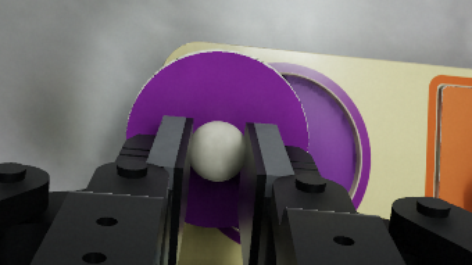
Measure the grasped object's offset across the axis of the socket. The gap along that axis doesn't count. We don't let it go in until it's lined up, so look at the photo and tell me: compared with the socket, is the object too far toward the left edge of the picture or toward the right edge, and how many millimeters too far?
Toward the left edge, 19.5 mm

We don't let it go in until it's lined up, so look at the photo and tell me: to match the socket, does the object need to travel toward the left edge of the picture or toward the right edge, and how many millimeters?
Toward the right edge, 19.5 mm

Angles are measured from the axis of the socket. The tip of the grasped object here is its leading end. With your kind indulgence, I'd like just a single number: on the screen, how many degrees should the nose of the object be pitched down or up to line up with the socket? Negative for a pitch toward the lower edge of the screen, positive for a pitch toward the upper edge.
-16°

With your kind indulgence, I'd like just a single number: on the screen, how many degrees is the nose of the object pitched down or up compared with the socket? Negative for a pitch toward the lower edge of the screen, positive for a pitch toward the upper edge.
+16°

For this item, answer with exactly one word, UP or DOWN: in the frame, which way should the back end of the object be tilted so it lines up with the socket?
UP

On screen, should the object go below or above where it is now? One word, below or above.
below

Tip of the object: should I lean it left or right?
Left.
